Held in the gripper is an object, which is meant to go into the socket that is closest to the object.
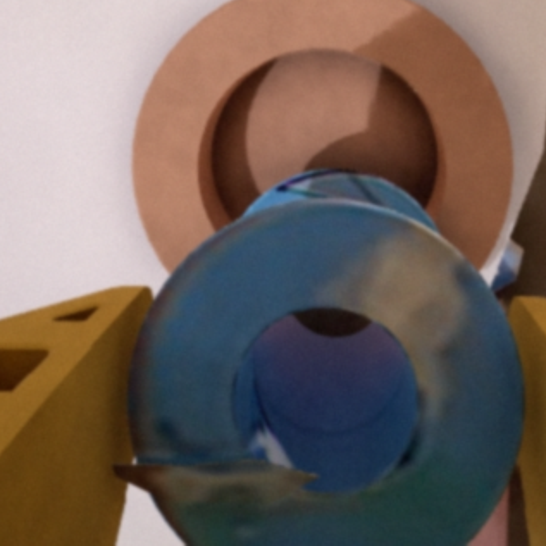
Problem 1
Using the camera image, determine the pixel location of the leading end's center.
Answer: (335, 284)

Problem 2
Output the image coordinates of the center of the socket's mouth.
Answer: (321, 173)

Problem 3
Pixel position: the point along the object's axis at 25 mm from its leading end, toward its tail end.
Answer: (332, 319)

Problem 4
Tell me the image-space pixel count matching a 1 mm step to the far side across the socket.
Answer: 4.0

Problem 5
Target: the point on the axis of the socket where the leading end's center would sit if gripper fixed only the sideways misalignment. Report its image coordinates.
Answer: (320, 180)

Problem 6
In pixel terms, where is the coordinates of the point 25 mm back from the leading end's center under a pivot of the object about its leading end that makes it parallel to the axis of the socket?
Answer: (332, 341)

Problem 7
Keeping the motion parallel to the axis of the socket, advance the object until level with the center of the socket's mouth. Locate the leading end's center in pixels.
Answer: (336, 272)

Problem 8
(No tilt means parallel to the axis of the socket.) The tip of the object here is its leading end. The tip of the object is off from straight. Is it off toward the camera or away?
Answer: away

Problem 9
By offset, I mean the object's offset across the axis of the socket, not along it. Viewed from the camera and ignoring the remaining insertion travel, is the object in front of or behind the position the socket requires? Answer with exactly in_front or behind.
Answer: behind
